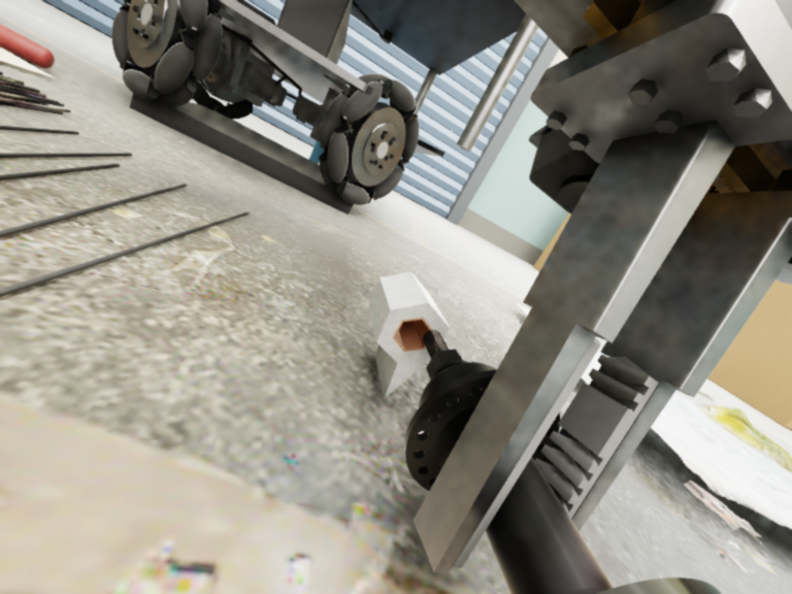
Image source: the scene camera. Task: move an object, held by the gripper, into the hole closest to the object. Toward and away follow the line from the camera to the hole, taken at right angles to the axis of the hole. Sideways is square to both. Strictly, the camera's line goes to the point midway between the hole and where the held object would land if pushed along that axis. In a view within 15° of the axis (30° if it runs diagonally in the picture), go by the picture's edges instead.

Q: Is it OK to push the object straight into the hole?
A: No. Move the object 6.3 mm left and 3.3 mm to the near side. Then guide it straight in.
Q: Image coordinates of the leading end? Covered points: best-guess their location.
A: [431, 336]
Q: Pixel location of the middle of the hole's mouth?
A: [413, 335]
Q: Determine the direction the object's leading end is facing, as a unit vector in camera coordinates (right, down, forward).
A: [-0.17, -0.40, 0.90]
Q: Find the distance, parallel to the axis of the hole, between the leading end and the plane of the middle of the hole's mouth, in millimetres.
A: 1.5 mm
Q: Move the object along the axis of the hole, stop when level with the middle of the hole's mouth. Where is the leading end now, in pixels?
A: [430, 335]
